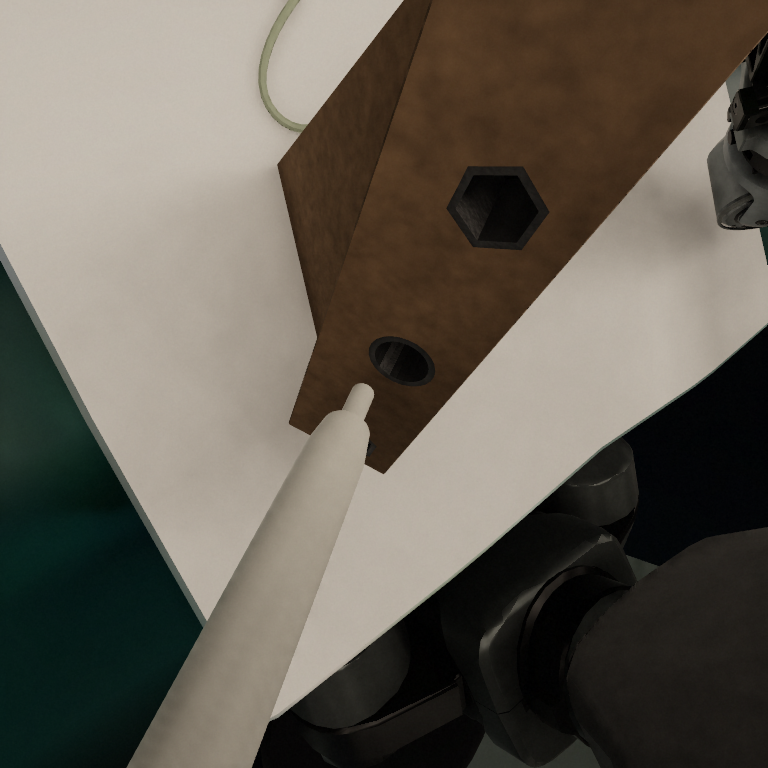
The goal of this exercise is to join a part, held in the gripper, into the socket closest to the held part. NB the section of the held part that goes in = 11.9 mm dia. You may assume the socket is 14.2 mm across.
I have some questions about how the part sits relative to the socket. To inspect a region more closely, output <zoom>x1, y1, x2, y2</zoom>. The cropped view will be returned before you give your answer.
<zoom>180, 180, 530, 530</zoom>
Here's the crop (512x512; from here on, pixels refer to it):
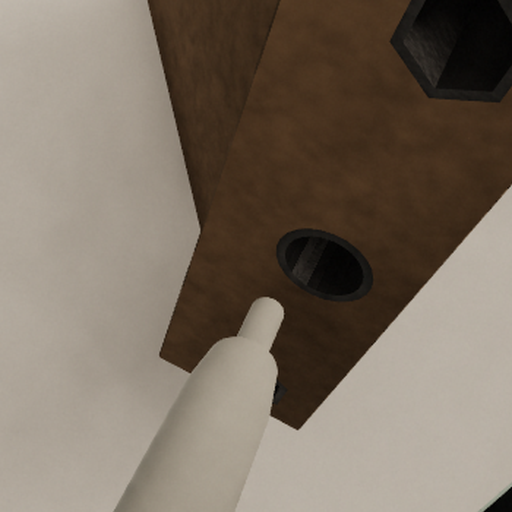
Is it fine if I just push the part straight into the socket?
No. Tilt the part's tail end 2 degrees left and 21 degrees farther from the camera, pivoting on its leading end. Shift the part 4.8 mm right and 4.1 mm farther from the camera. Then push it straight in.
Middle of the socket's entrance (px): [323, 266]
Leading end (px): [267, 311]
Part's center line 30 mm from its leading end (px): [205, 446]
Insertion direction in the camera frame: [0.37, -0.73, 0.57]
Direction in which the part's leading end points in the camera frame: [0.22, -0.53, 0.82]
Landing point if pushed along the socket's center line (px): [305, 240]
